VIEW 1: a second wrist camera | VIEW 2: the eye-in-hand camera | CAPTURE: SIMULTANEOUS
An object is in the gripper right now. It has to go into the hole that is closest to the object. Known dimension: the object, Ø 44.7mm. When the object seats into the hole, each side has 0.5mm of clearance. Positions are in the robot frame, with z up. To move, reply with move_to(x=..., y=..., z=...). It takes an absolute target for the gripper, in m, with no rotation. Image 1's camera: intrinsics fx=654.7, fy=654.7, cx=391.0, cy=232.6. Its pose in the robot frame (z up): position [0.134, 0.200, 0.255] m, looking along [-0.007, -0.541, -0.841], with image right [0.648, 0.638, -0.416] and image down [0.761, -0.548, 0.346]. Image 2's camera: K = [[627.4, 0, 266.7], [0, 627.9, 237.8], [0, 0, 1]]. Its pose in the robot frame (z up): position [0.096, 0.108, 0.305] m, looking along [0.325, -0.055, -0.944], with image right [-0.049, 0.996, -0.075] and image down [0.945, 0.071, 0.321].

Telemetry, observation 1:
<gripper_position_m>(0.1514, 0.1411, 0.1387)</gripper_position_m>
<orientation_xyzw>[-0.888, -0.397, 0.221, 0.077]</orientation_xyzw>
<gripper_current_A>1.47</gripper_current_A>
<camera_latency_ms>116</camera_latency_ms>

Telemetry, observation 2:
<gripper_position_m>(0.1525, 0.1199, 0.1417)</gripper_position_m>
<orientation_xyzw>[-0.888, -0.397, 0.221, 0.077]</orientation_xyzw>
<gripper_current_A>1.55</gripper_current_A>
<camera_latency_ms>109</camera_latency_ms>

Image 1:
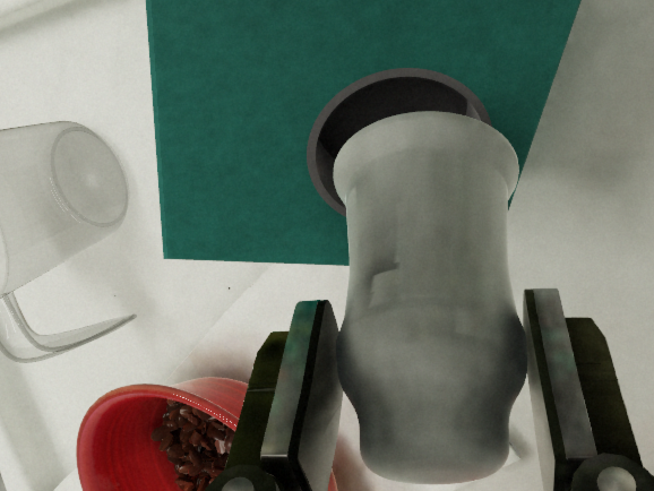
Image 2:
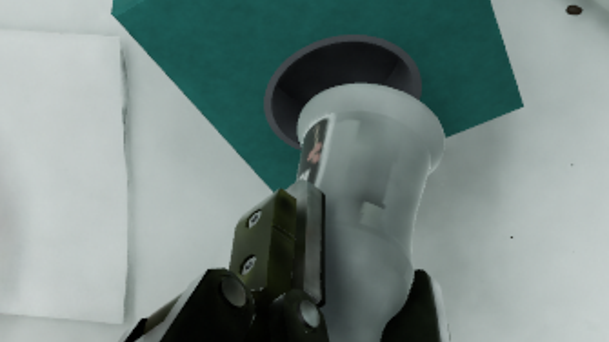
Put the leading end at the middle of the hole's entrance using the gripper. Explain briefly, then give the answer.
Now at (0.1525, 0.1199, 0.1417)
Move by (-0.0084, -0.0087, -0.0130)
x: 0.1525 - 0.0084 = 0.1441
y: 0.1199 - 0.0087 = 0.1112
z: 0.1417 - 0.0130 = 0.1287
So: move_to(x=0.1441, y=0.1112, z=0.1287)
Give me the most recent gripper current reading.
1.55 A
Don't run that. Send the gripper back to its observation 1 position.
move_to(x=0.1514, y=0.1411, z=0.1387)
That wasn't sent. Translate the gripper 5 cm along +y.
move_to(x=0.1525, y=0.1699, z=0.1417)
